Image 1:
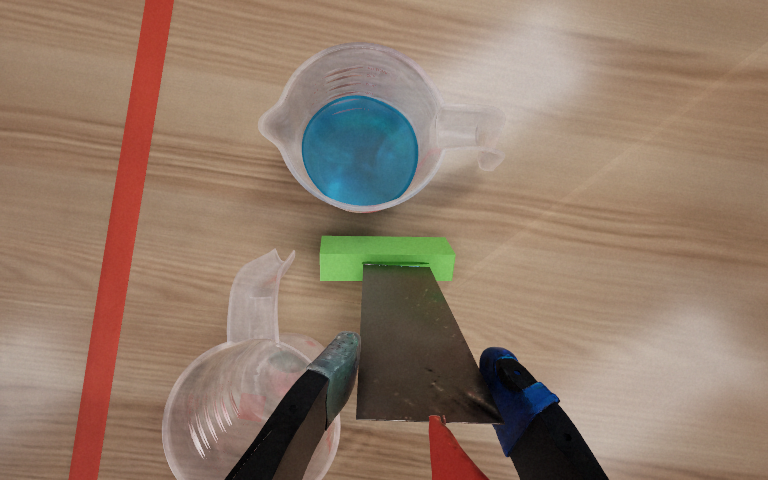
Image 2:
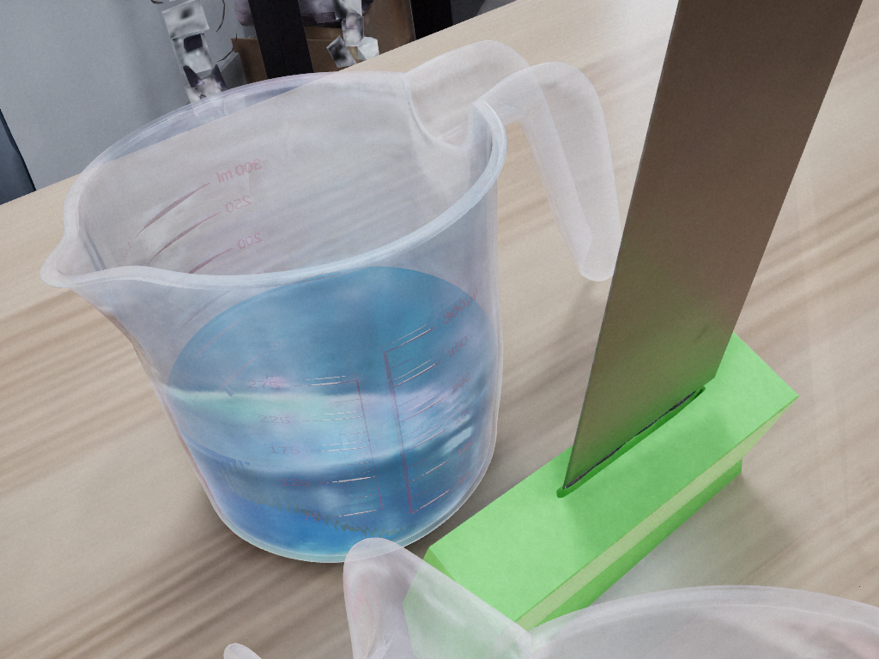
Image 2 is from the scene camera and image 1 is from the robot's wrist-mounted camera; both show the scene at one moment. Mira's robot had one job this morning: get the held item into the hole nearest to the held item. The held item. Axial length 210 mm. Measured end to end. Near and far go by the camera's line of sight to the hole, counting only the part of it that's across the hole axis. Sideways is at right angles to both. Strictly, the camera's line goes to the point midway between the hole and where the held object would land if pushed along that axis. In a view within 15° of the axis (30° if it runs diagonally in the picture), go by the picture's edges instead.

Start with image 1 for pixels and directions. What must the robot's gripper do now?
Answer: Tilt the held item's tail end 10 deg away from the viewer, pivoting on its leading end. Then slide it straight in.
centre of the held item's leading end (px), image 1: (396, 265)
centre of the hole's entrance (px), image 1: (395, 263)
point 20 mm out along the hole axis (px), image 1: (399, 277)
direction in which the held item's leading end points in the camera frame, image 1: [-0.06, -0.24, 0.97]
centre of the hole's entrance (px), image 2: (634, 438)
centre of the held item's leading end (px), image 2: (640, 432)
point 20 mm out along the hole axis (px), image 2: (670, 388)
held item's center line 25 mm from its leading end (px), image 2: (667, 355)
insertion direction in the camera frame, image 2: [-0.19, 0.56, 0.81]
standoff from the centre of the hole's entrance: 2.9 mm
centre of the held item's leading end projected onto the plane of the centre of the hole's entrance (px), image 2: (636, 439)
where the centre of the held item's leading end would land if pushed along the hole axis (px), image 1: (395, 263)
